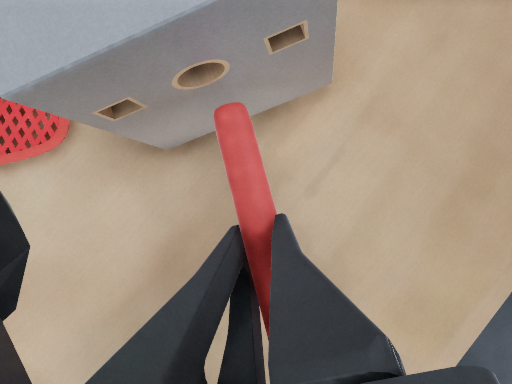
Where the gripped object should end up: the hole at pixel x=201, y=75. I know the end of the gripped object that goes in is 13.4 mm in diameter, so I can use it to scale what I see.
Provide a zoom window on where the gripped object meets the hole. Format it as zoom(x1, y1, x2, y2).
zoom(110, 10, 330, 230)
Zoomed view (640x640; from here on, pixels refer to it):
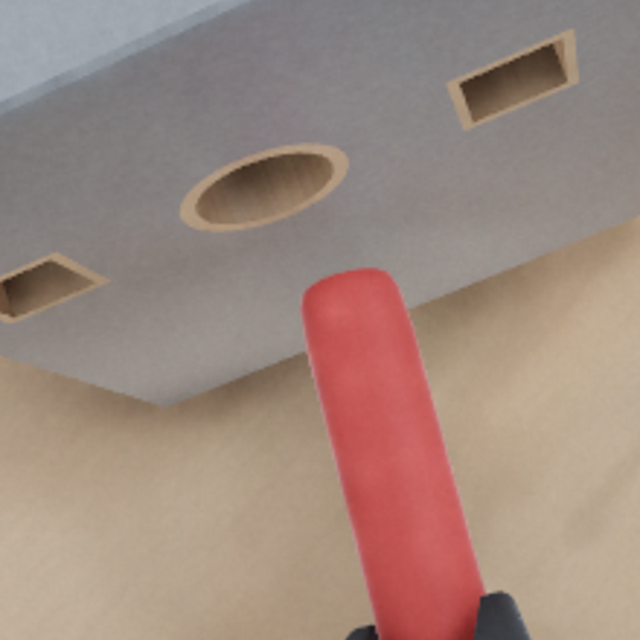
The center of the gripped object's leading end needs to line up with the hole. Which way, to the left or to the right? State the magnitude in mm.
left, 5.1 mm
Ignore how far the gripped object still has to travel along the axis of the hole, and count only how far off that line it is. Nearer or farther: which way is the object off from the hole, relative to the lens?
Farther
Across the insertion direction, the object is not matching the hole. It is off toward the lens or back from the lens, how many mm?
Back from the lens, 10.1 mm.
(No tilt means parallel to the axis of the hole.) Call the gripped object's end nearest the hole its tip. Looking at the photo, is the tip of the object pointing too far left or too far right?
It's pointing too far right.
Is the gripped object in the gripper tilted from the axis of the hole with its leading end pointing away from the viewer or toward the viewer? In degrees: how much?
away, 1°
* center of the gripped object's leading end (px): (345, 284)
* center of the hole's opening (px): (265, 190)
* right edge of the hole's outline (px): (333, 165)
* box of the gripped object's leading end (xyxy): [297, 265, 393, 303]
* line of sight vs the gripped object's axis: 72°
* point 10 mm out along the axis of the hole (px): (294, 271)
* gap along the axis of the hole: 10.4 mm
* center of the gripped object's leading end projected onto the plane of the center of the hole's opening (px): (317, 206)
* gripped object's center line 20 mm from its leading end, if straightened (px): (401, 439)
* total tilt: 5°
